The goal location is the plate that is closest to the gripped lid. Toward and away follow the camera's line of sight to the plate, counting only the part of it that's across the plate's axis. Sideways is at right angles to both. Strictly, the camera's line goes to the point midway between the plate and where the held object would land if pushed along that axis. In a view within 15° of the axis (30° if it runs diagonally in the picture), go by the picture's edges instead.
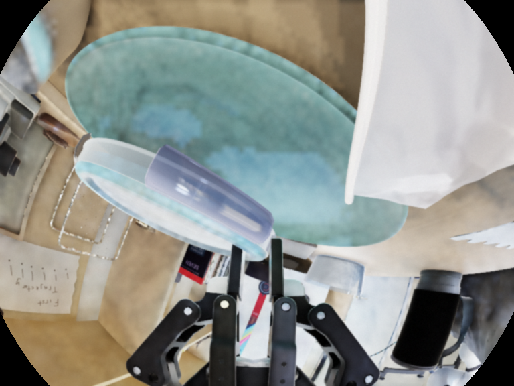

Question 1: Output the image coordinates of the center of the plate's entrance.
(215, 193)

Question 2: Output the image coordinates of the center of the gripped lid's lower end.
(173, 201)

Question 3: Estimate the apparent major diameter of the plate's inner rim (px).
353 px

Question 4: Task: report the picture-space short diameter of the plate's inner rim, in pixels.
153 px

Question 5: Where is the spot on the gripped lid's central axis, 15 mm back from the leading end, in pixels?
(166, 218)

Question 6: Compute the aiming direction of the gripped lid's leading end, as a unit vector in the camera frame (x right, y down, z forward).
[0.28, -0.86, 0.42]

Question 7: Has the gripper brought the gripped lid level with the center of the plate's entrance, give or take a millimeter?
No

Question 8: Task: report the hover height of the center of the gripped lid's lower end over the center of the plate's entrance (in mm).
20 mm

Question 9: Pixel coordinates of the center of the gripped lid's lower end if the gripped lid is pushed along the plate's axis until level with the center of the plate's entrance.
(184, 180)

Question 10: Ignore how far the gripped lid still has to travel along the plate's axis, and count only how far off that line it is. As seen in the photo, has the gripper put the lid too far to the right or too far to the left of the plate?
It has put it too far to the left.

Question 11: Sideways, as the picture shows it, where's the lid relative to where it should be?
Too far left

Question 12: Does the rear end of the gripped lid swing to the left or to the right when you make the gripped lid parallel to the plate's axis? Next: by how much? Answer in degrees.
Left, 1°

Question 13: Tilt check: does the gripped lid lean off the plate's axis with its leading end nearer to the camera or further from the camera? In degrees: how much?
Further, 8°

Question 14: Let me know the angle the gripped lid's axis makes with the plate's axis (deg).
8°
